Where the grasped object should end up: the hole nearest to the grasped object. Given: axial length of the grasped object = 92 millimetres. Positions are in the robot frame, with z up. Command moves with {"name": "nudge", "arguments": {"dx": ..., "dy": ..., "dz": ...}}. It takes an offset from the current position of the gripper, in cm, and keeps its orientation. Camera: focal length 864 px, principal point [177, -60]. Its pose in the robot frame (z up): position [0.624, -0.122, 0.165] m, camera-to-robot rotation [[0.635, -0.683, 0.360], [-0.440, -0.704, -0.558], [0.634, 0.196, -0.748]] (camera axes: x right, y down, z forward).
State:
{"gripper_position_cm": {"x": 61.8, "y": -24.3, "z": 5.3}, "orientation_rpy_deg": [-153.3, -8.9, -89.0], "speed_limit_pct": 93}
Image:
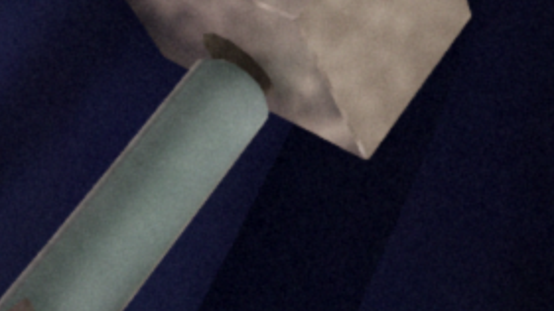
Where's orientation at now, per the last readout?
[-153.3, -8.9, -89.0]
